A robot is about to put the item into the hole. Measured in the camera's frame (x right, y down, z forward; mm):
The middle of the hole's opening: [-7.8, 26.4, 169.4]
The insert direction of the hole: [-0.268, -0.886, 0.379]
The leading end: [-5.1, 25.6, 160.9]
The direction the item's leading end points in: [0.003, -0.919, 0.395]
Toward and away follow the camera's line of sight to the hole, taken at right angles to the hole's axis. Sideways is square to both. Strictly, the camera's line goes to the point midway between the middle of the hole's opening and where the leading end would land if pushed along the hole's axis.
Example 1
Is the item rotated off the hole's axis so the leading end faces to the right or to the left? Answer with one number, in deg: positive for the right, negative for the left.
15.7
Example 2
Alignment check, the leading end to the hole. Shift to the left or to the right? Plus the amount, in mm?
left, 2.1 mm
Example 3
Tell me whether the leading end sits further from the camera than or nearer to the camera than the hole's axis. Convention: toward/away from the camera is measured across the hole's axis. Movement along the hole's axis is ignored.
nearer
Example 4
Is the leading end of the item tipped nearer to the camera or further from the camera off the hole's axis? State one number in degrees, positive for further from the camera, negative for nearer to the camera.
0.5
